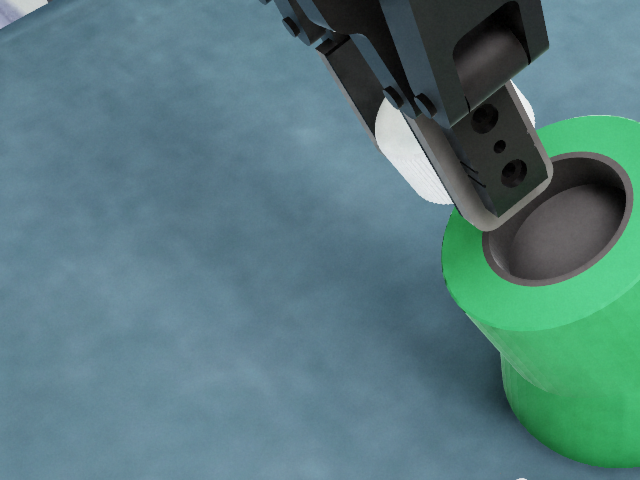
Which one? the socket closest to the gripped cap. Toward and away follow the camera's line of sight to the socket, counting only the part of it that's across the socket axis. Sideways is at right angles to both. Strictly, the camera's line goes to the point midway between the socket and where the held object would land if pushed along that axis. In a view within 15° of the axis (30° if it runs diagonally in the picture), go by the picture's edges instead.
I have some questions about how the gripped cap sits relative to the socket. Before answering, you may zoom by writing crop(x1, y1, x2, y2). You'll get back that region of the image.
crop(300, 30, 640, 370)
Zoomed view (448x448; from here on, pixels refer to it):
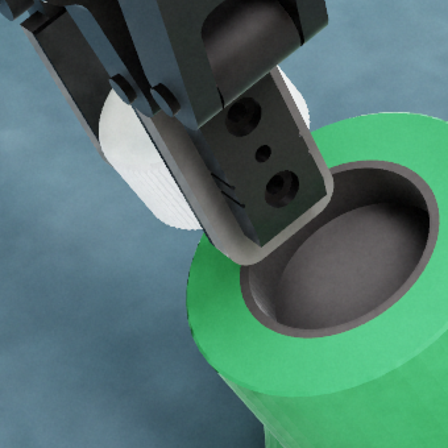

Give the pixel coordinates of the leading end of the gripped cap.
[227, 155]

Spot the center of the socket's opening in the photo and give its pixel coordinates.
[336, 246]

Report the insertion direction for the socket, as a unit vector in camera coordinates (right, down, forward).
[0.53, 0.56, 0.64]

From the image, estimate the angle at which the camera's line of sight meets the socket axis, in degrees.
45°

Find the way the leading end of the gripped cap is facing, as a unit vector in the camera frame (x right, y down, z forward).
[0.57, 0.57, 0.60]

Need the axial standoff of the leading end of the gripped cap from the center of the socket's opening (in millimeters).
21.9 mm

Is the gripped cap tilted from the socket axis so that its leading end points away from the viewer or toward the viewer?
toward

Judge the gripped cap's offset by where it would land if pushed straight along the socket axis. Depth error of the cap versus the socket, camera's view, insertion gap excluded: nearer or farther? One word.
farther

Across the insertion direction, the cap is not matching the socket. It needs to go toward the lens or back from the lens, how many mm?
Toward the lens, 12.5 mm.

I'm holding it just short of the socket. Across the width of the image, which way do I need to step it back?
To the right.

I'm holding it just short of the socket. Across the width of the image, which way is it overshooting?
To the left.

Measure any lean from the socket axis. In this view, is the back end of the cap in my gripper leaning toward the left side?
Yes

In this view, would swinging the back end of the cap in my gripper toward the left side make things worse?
Yes
